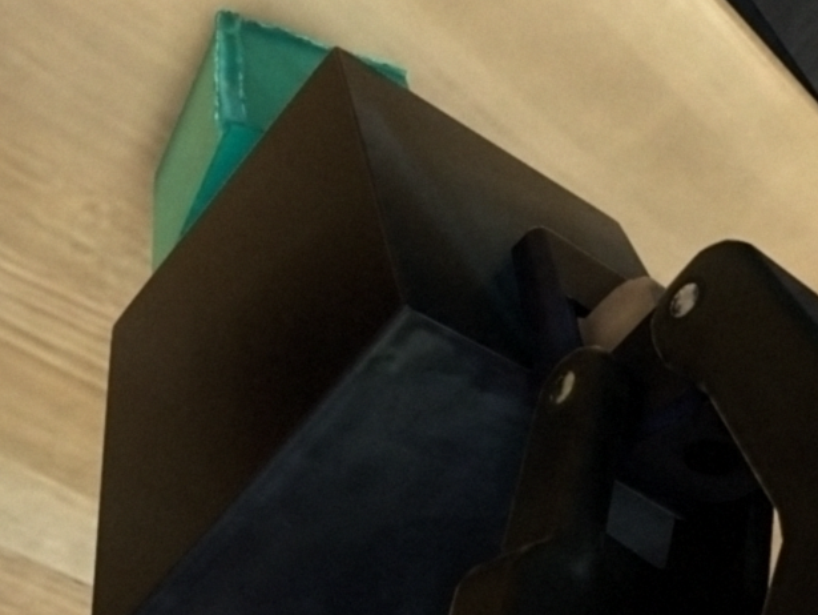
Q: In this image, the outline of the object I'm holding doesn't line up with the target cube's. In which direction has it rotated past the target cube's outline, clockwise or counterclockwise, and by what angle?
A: Clockwise, 14°.

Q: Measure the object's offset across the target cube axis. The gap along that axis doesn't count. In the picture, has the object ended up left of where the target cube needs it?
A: No

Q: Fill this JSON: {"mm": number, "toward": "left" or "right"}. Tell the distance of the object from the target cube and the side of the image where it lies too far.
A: {"mm": 14, "toward": "right"}

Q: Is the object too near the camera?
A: Yes
